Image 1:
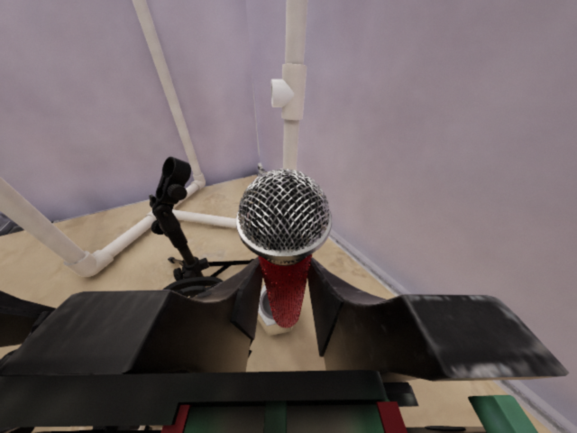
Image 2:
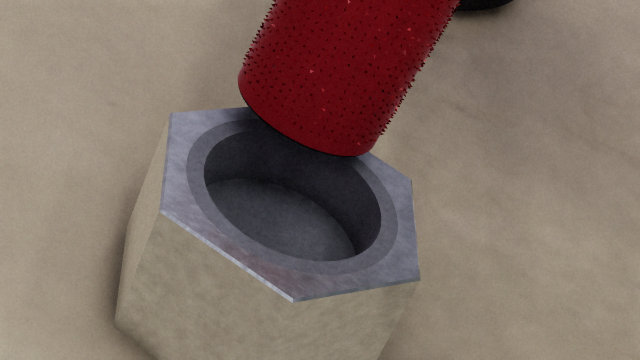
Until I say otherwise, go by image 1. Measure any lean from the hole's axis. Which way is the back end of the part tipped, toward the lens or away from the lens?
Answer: Toward the lens

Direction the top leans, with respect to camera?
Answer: Toward the camera.

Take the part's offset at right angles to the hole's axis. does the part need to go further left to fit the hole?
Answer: yes

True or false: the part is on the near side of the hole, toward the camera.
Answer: True

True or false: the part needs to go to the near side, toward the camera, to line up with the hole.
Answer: False

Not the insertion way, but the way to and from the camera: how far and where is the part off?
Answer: 20.4 mm too close to the camera
